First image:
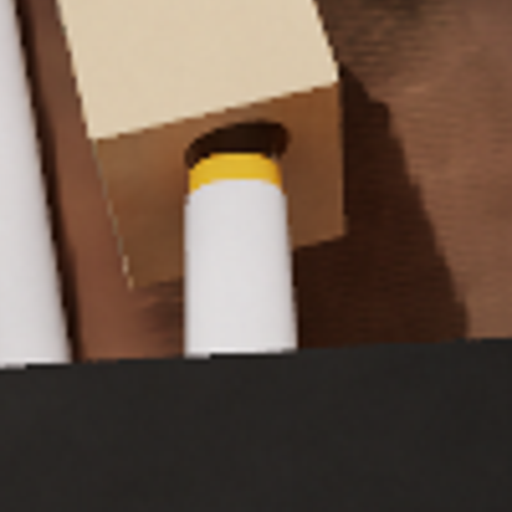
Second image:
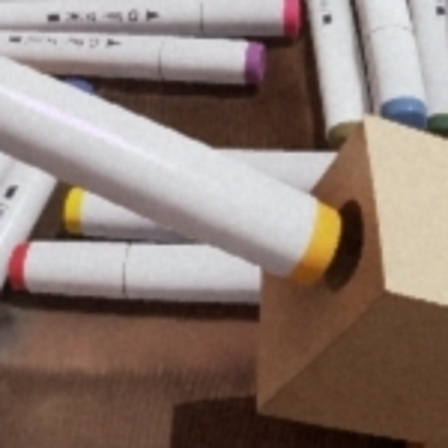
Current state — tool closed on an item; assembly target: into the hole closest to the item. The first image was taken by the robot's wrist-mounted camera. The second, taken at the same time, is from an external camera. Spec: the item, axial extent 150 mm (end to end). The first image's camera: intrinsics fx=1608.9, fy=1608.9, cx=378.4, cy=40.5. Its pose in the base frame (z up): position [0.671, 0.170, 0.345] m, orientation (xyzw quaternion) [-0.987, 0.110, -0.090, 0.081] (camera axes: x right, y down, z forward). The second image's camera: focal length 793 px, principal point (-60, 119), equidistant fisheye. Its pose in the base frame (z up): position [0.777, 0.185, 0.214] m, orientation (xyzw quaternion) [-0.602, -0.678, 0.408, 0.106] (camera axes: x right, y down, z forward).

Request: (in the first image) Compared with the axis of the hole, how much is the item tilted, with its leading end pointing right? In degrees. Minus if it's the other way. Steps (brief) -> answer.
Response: Leading end at (235, 173)
20 mm back along its center line: (239, 284)
If it were straight, that would be at (265, 281)
The difference has a component of 25.6 px left
At about 6.67 px/mm, that's 25.6 / 6.67 = 3.8 mm
Its rear end leans asin(3.8 / 20) = 11° that way, so its leading end points right
Answer: 11

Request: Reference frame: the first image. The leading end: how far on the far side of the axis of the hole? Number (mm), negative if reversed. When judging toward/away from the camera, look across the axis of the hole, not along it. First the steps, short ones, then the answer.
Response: The first image: leading end at (235, 173), hole at (237, 149)
The second image: leading end at (324, 249), hole at (343, 245)
Let g be the gap along the axis, d the offset away from the first image's camera, and s the offset to the right in the first image
s ≈ -1.4 mm
In the first image it looks 3.5 mm out along the axis: 0.84 g + 0.54 d = 3.5
In the second image it looks 1.5 mm across the axis (down is positive): 0.7 d + 0.71 s = 1.5
Solving: g = 1.9 mm, d = 3.6 mm
Answer: 3.6
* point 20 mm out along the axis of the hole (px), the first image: (268, 257)
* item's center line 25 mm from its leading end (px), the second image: (203, 194)
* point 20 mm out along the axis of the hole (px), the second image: (243, 219)
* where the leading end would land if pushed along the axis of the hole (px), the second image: (333, 251)
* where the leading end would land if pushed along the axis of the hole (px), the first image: (232, 163)

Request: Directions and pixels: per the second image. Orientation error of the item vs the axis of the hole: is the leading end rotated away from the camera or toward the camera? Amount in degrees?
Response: 7° toward

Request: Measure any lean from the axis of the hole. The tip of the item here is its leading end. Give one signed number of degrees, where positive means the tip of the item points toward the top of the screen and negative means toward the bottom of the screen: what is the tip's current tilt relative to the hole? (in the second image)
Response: -9

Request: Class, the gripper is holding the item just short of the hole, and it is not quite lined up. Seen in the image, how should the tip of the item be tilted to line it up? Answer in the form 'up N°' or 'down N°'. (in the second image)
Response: up 9°
